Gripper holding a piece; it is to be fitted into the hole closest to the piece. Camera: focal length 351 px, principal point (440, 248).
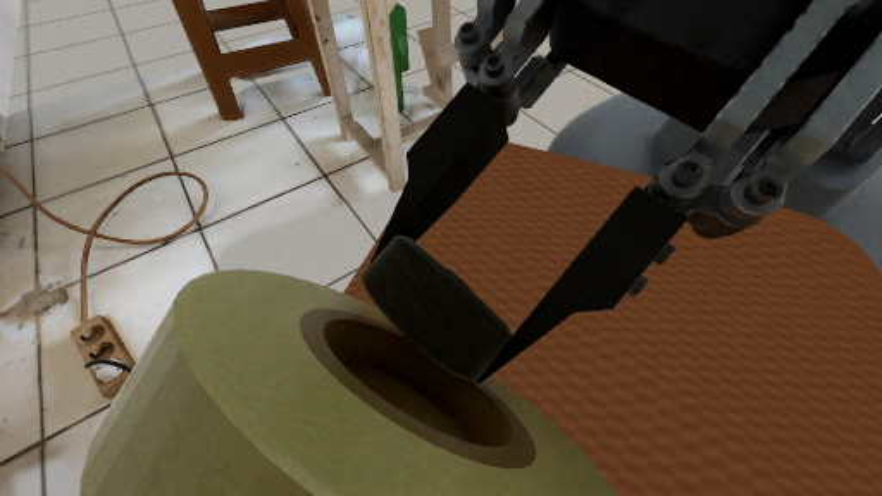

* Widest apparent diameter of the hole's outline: 219 px
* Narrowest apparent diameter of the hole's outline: 65 px
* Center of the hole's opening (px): (419, 372)
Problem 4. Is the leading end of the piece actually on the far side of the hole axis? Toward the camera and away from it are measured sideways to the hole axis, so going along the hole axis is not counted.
Yes
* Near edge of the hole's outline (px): (404, 412)
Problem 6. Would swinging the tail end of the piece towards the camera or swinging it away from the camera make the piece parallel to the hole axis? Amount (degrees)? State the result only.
2° towards
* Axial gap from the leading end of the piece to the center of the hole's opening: 3.5 mm
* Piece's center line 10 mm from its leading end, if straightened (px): (431, 299)
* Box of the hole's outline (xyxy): [323, 318, 513, 447]
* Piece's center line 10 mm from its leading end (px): (437, 303)
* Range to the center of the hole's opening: 8.1 cm
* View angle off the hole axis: 74°
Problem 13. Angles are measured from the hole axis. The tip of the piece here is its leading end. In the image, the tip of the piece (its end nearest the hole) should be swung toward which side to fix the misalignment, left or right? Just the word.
right
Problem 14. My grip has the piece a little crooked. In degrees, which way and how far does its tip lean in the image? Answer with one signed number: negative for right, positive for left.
12°
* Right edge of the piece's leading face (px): (465, 380)
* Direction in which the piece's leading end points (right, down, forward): [-0.66, 0.74, -0.07]
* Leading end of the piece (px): (412, 331)
